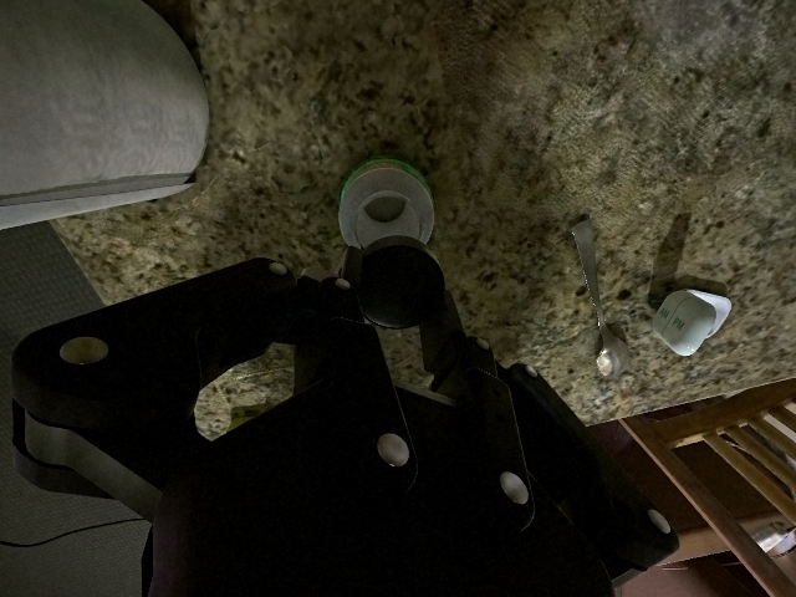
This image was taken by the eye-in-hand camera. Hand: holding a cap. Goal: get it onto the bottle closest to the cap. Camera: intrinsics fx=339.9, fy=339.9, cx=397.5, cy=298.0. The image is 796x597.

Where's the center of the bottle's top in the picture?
[388, 229]
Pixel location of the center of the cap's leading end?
[396, 276]
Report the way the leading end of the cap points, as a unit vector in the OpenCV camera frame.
[-0.04, -0.50, 0.87]
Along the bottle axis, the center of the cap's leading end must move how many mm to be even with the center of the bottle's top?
Hard to tell from nearly end-on: roughly 0 to 16 mm. A look from the side would settle it.
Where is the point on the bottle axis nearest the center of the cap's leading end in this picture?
[388, 234]
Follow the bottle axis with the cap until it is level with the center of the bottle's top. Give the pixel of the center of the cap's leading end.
[395, 269]
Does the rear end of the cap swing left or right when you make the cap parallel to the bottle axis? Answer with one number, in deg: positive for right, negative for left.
1
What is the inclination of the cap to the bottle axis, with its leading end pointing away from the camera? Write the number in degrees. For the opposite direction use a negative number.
-6
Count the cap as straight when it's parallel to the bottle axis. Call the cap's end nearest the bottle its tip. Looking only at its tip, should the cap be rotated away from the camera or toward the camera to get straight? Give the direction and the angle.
Away from the camera, 6°
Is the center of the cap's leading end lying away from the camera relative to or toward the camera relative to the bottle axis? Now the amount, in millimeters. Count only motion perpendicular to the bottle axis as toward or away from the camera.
19.8 mm away
